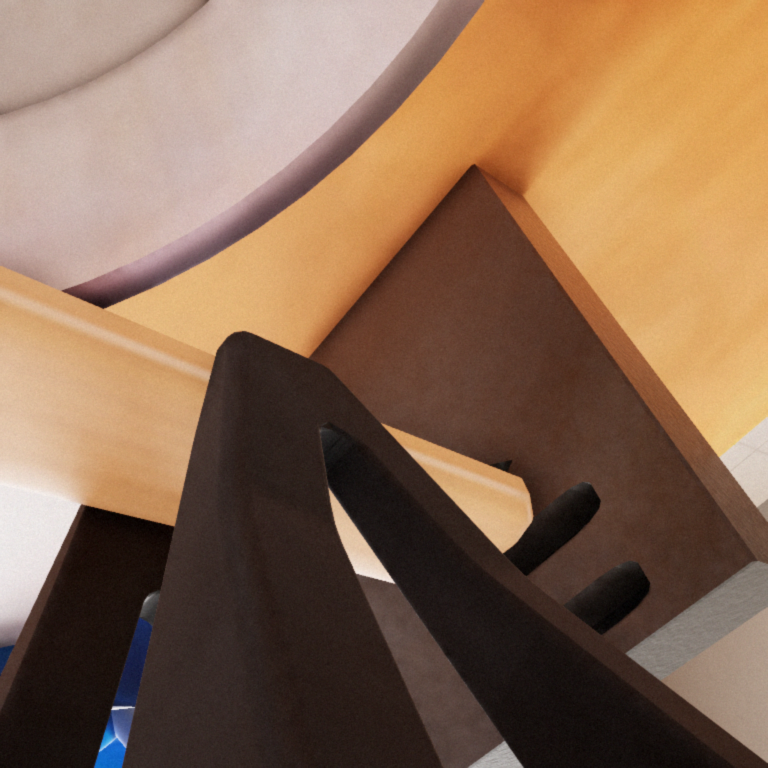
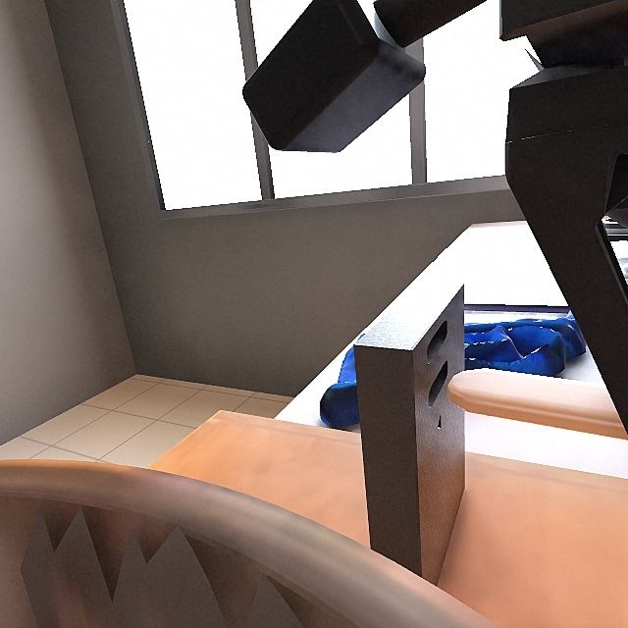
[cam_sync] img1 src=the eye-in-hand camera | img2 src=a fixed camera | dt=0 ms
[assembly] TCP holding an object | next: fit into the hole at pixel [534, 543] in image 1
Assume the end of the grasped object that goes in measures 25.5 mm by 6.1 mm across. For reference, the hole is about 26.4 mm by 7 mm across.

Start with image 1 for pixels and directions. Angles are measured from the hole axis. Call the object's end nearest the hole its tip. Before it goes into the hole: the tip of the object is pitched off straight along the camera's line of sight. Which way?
Away from the lens

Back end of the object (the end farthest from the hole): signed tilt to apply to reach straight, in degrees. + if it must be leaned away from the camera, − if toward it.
4°

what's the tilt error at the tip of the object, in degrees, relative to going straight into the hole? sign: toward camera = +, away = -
-4°

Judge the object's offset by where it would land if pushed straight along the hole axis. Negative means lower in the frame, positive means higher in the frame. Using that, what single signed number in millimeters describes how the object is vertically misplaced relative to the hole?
-2 mm

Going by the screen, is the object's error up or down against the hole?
The error is down on the screen.

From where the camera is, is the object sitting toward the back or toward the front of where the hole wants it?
back

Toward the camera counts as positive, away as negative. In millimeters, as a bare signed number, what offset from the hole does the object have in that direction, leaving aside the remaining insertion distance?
-5

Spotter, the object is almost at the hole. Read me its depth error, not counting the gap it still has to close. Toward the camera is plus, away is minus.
-5 mm

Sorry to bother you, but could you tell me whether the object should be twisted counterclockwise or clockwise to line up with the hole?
Counterclockwise

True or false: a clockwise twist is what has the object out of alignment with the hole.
True

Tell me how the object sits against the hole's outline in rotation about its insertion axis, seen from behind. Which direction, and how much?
Clockwise, 2 degrees
